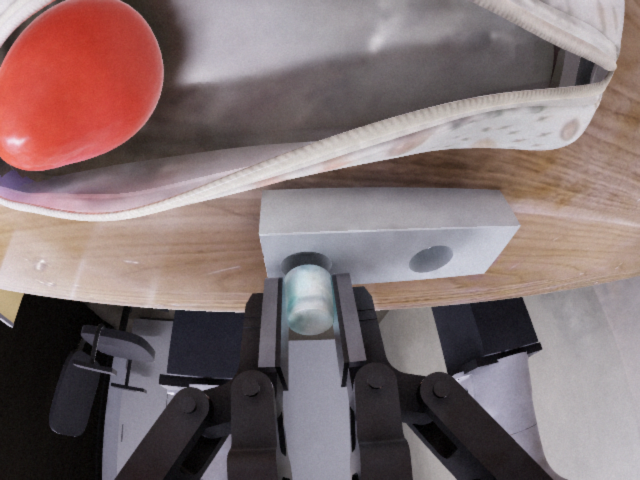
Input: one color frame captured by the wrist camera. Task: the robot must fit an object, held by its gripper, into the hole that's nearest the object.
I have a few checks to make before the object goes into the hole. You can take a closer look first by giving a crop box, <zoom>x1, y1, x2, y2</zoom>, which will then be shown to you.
<zoom>240, 240, 360, 360</zoom>
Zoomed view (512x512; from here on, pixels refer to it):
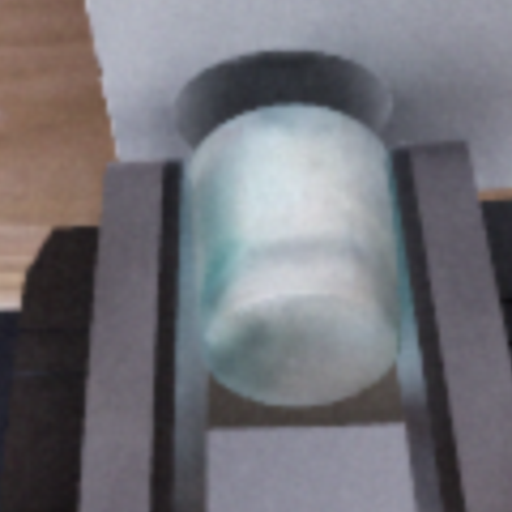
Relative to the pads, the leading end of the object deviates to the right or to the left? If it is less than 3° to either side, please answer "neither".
neither
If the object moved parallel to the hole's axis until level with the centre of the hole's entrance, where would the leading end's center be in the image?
[287, 139]
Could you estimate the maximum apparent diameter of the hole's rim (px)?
219
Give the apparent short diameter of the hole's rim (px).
119
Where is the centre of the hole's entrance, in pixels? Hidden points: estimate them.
[282, 114]
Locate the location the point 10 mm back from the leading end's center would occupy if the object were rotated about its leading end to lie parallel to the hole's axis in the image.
[295, 277]
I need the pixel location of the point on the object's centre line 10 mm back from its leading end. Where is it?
[295, 262]
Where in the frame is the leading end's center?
[289, 179]
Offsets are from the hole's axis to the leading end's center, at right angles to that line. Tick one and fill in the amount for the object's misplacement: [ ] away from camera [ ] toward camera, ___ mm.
Away from camera, 4.4 mm
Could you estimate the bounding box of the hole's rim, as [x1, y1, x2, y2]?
[172, 49, 390, 170]
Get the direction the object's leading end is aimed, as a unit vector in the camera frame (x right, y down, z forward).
[-0.08, -0.61, 0.79]
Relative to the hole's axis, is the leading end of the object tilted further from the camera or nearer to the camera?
Further
